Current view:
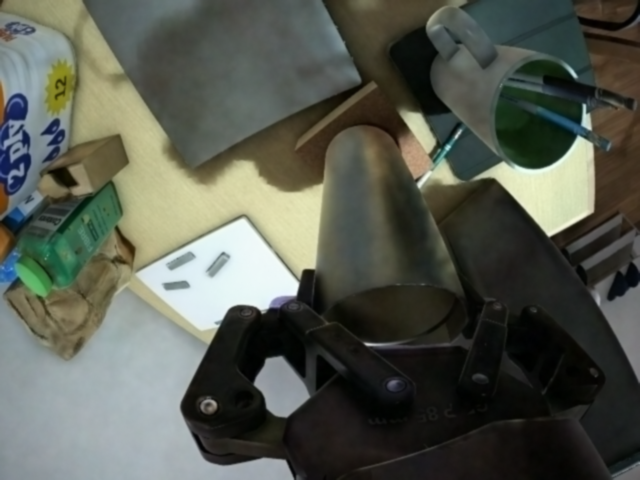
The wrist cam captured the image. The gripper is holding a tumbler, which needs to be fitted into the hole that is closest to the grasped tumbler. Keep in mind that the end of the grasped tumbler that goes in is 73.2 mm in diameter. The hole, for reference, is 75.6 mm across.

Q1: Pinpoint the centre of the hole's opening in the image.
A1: [366, 156]

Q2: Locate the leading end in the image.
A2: [362, 159]

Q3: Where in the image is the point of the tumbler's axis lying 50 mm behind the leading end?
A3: [367, 184]

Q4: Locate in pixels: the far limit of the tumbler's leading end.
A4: [368, 189]

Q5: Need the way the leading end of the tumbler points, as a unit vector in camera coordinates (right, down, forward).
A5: [0.04, -0.66, 0.75]

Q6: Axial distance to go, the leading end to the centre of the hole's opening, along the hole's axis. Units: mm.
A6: Unclear from this far: about 8 to 41 mm. A closer look would help.

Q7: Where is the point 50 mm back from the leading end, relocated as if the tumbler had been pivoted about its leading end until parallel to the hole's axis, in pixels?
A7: [367, 183]

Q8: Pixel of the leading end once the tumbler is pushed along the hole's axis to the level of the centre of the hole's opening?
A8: [360, 150]

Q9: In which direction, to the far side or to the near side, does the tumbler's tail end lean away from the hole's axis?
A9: far side

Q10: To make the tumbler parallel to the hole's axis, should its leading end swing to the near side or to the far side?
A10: far side

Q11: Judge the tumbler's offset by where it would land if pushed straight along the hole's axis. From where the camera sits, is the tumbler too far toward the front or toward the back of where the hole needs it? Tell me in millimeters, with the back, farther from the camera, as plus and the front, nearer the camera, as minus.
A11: -7.5 mm

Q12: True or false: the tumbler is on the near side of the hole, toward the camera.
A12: True

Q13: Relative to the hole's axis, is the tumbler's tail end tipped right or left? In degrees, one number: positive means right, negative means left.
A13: 0
